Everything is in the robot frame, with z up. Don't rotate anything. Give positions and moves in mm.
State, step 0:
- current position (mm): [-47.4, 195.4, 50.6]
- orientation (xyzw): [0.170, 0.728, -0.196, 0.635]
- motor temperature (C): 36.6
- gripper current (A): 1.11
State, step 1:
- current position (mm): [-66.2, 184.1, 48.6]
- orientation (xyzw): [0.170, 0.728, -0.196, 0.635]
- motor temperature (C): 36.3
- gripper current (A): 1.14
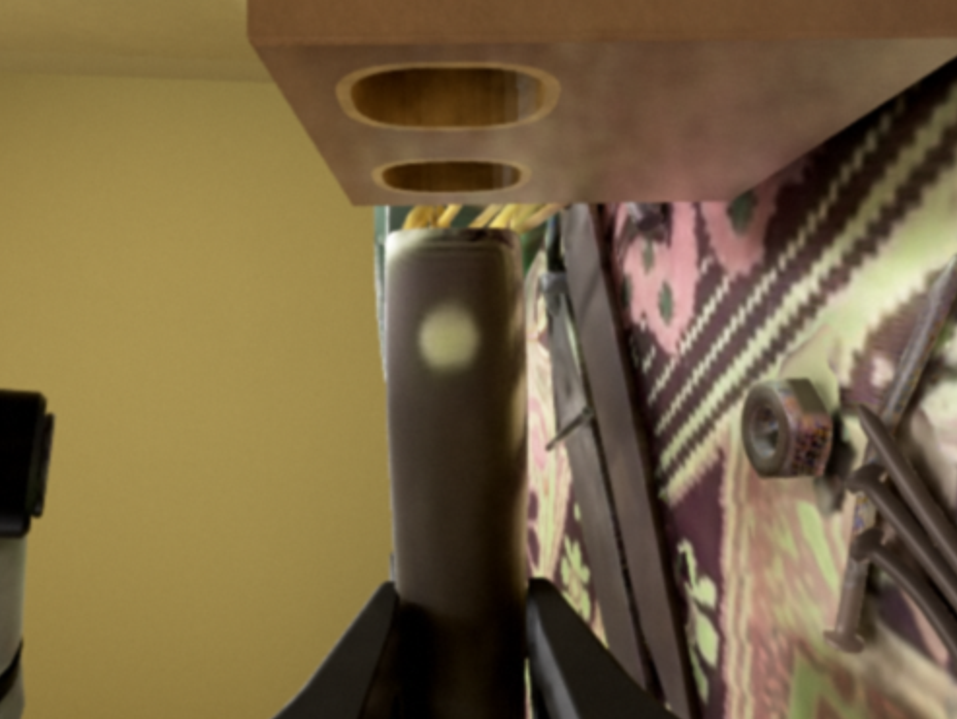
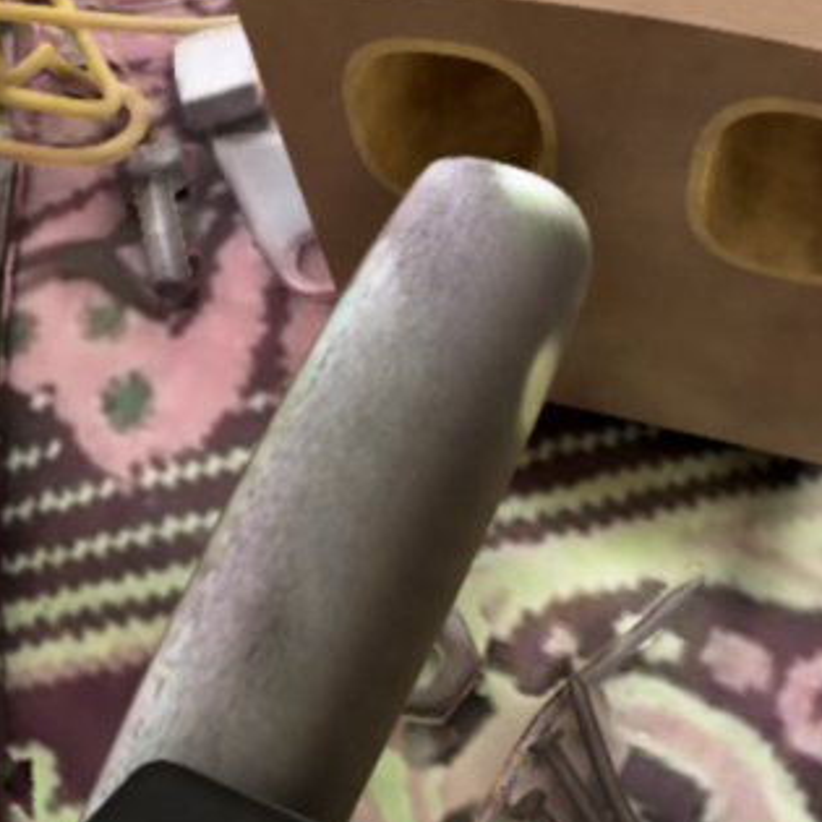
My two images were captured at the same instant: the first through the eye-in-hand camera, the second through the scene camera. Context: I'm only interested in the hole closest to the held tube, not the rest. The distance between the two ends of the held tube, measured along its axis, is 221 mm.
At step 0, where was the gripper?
[-47.4, 195.4, 50.6]
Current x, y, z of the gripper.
[-66.2, 184.1, 48.6]
